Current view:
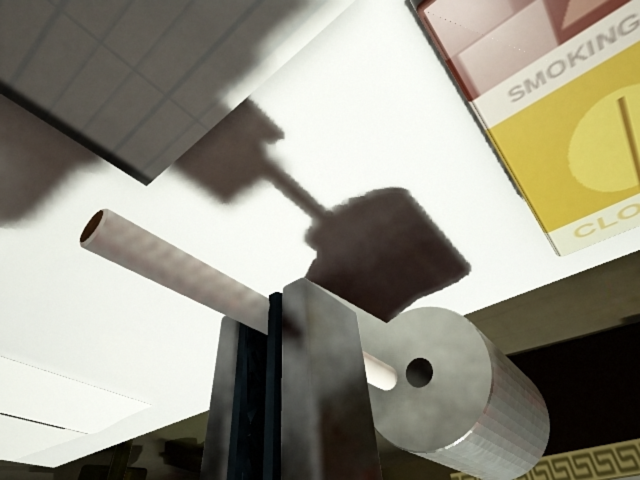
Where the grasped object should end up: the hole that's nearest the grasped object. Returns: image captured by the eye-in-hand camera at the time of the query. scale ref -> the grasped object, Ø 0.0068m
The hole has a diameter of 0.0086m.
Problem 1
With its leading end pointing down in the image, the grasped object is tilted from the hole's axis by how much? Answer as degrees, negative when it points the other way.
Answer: -1.3

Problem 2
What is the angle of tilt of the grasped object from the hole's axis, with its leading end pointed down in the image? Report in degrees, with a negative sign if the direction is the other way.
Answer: -1.3

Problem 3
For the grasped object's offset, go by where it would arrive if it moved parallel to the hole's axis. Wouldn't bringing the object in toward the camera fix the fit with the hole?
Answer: Yes

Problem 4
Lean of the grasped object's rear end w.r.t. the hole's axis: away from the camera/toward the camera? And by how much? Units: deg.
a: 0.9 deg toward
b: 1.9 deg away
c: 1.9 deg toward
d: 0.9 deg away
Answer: c

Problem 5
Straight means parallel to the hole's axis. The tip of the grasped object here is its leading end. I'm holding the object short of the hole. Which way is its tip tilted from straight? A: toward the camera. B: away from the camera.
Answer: B
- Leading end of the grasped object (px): (387, 378)
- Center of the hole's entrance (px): (419, 372)
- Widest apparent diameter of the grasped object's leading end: 24 px
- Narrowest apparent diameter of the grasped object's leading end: 20 px
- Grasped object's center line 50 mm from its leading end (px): (267, 317)
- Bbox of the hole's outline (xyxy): [405, 357, 433, 387]
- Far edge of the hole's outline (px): (407, 365)
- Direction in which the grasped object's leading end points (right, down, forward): [0.61, 0.48, 0.63]
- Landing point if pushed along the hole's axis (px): (397, 384)
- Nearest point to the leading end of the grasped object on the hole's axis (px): (409, 366)
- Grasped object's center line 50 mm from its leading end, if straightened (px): (266, 309)
